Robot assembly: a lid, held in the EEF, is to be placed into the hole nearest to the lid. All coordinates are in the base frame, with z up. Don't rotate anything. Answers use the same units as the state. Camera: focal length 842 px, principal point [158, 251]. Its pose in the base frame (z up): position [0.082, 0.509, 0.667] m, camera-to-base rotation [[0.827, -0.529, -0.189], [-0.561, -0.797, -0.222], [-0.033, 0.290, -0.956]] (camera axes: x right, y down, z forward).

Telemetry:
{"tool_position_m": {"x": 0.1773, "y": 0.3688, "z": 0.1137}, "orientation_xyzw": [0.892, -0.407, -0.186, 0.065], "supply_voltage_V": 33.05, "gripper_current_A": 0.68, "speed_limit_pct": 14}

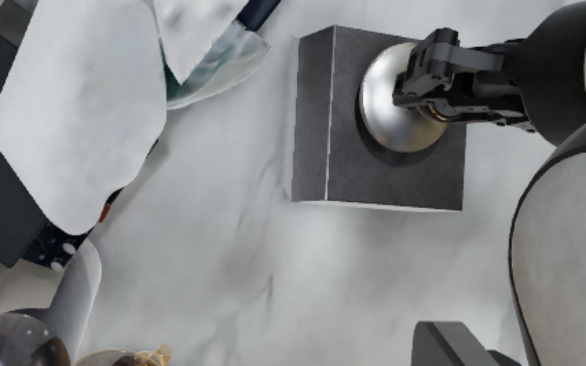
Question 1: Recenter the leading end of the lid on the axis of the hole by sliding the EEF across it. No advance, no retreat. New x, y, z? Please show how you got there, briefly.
Now at {"x": 0.1773, "y": 0.3688, "z": 0.1137}
Move by {"x": -0.0025, "y": -0.0081, "z": 0.0011}
x: 0.1773 - 0.0025 = 0.1748
y: 0.3688 - 0.0081 = 0.3607
z: 0.1137 + 0.0011 = 0.1148
Final answer: {"x": 0.1748, "y": 0.3607, "z": 0.1148}

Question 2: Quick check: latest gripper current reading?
0.68 A
